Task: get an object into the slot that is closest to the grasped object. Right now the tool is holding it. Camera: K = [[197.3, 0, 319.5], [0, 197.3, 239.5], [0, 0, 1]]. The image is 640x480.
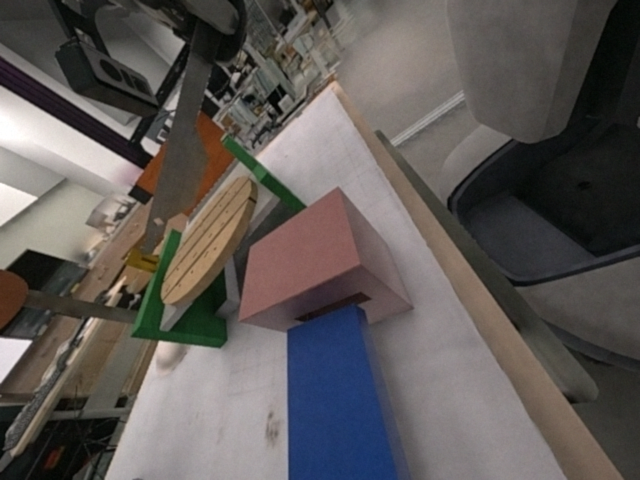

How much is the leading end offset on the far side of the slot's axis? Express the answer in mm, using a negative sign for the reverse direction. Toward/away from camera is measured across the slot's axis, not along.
+3.7
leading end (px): (324, 319)
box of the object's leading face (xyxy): [286, 303, 365, 333]

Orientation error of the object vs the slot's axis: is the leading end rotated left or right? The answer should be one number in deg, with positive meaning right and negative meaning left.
-1
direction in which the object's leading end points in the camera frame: [-0.12, -0.74, 0.66]
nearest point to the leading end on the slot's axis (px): (332, 316)
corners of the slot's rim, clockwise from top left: (292, 319), (360, 291), (372, 299), (307, 323)

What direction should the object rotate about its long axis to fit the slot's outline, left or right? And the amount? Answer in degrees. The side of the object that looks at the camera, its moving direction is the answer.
left, 3°
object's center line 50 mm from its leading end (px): (339, 431)
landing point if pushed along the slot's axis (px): (323, 312)
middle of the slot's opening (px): (331, 309)
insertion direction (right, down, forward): [-0.10, -0.75, 0.65]
